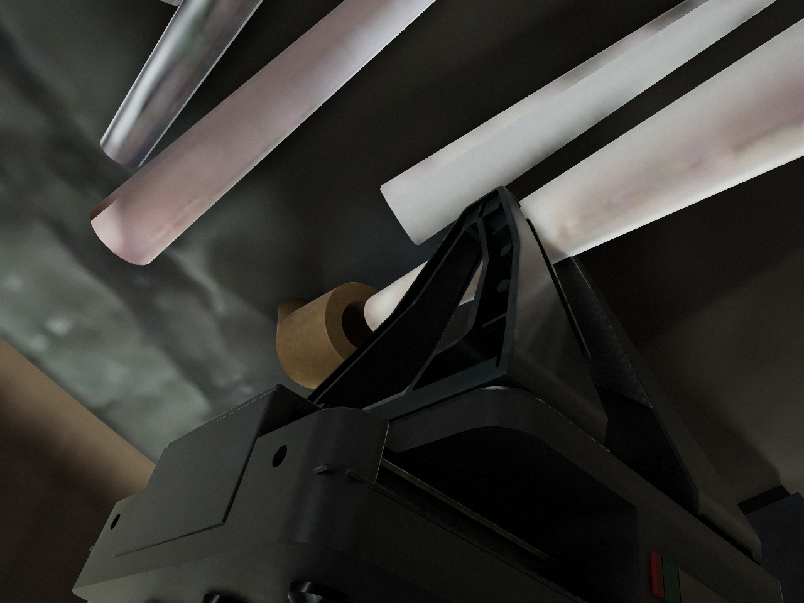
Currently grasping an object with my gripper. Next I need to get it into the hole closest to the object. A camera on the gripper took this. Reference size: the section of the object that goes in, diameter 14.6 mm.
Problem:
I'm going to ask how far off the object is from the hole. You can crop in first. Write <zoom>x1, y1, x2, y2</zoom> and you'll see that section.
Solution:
<zoom>280, 260, 430, 410</zoom>
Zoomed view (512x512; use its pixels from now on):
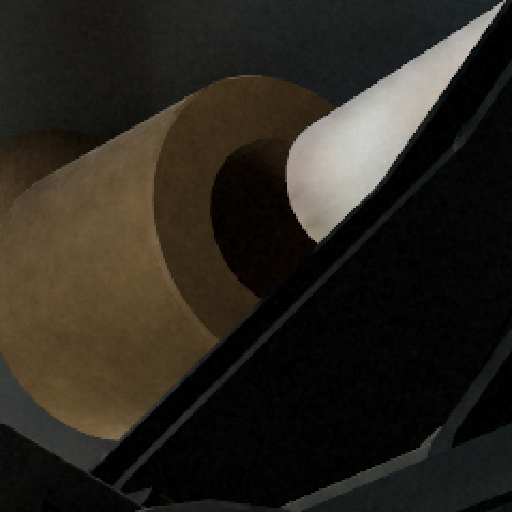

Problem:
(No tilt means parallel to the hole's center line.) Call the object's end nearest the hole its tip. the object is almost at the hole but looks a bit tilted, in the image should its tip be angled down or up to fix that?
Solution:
its tip should be angled up.

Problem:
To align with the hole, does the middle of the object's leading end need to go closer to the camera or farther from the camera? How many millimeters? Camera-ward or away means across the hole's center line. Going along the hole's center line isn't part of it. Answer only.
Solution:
farther, 5.2 mm

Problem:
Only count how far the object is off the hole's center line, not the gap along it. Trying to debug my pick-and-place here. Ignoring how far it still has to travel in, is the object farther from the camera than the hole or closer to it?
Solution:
Closer
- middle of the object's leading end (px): (340, 194)
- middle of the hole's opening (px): (284, 222)
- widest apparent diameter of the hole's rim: 177 px
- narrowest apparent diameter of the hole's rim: 137 px
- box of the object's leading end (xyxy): [280, 125, 397, 264]
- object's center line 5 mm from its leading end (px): (375, 175)
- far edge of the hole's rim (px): (345, 194)
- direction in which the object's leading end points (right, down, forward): [-0.64, 0.35, 0.69]
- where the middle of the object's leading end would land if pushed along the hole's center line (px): (245, 237)
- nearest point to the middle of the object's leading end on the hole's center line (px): (380, 179)
